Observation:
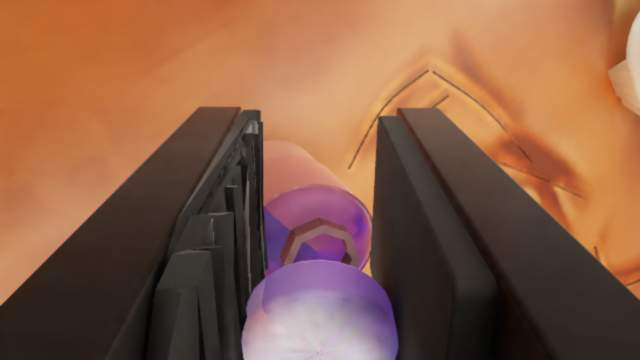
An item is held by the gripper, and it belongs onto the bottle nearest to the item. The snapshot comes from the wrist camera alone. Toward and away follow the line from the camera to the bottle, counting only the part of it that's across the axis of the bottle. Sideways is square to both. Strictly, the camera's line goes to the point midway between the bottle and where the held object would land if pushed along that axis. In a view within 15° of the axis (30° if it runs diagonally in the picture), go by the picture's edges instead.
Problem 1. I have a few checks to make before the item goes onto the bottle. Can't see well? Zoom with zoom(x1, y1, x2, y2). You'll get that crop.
zoom(140, 80, 420, 360)
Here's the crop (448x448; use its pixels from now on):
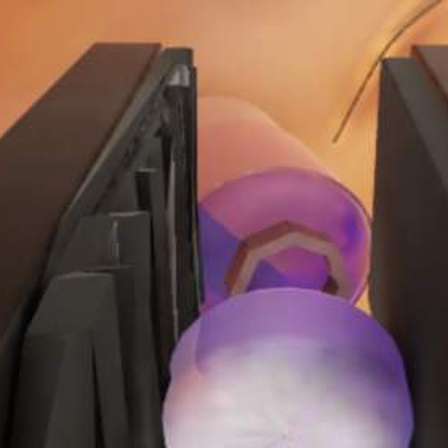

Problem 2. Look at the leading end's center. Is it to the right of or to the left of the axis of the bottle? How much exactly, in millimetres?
left, 3.8 mm

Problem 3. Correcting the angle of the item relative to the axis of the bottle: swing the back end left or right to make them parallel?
right

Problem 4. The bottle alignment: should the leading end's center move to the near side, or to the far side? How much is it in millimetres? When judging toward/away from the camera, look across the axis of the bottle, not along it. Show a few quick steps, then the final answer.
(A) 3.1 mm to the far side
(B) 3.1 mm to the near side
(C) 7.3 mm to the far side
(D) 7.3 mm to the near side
Leading end at (287, 370), bottle at (292, 291)
Gap along the axis ≈ 23.8 mm
Pushed straight on, it lands at (232, 254)
Its miss has a component of 61.2 px to the near side
Scale that way ≈ 8.41 px/mm
Offset = 61.2 / 8.41 = 7.3 mm
=> C

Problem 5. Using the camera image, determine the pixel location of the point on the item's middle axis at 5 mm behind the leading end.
(287, 414)

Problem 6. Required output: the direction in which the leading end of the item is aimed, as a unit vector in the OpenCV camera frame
[-0.01, -0.39, 0.92]

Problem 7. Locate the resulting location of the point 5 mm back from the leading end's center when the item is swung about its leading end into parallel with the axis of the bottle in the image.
(303, 405)

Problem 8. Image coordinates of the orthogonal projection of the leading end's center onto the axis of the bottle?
(365, 414)
